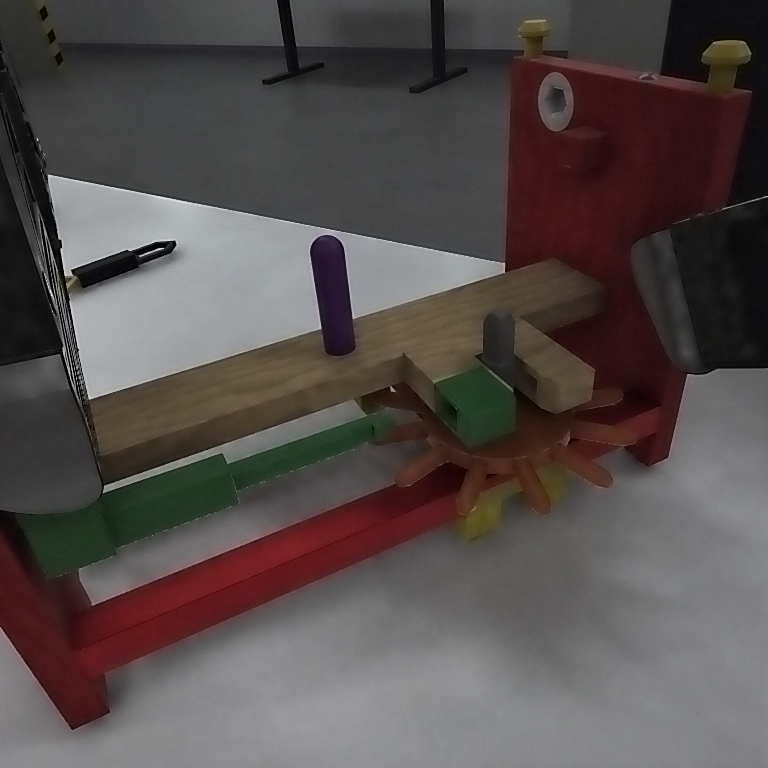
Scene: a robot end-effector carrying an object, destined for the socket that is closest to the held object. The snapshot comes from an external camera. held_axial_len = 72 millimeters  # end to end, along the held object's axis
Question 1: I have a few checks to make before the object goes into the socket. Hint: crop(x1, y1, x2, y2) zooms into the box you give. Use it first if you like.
crop(220, 260, 510, 550)
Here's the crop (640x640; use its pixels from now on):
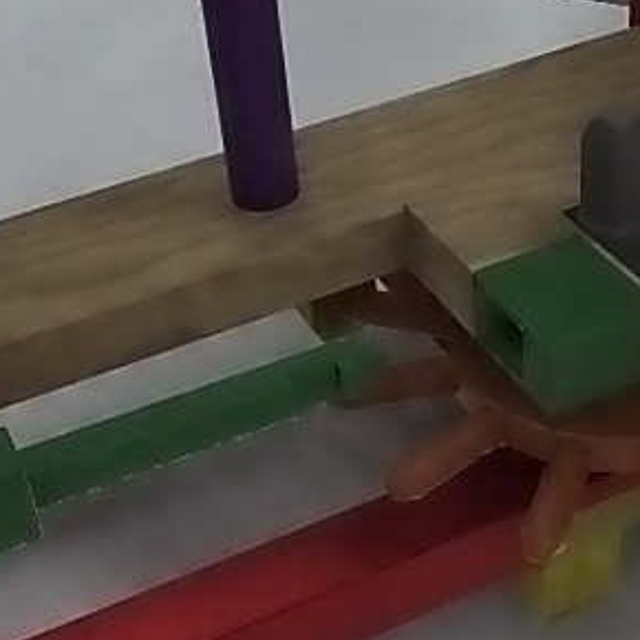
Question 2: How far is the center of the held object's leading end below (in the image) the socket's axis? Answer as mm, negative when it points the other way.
-2.8
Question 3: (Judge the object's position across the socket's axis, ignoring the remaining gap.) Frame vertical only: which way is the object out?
Toward the top
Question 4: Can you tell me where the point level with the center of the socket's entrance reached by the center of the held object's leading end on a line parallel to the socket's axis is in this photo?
(499, 309)
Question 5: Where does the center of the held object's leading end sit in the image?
(383, 354)
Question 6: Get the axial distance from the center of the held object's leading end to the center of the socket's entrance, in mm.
13.2 mm
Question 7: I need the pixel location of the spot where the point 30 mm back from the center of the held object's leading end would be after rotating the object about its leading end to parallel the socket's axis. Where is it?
(93, 466)
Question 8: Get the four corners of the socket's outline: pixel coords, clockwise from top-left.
(488, 301), (519, 333), (521, 373), (490, 341)
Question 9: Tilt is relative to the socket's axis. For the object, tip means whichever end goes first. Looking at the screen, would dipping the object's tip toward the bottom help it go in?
No
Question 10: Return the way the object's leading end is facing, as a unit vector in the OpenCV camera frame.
[0.90, -0.30, 0.30]
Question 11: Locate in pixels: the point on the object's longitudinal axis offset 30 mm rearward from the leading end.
(90, 457)
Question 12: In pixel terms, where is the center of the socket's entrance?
(504, 337)
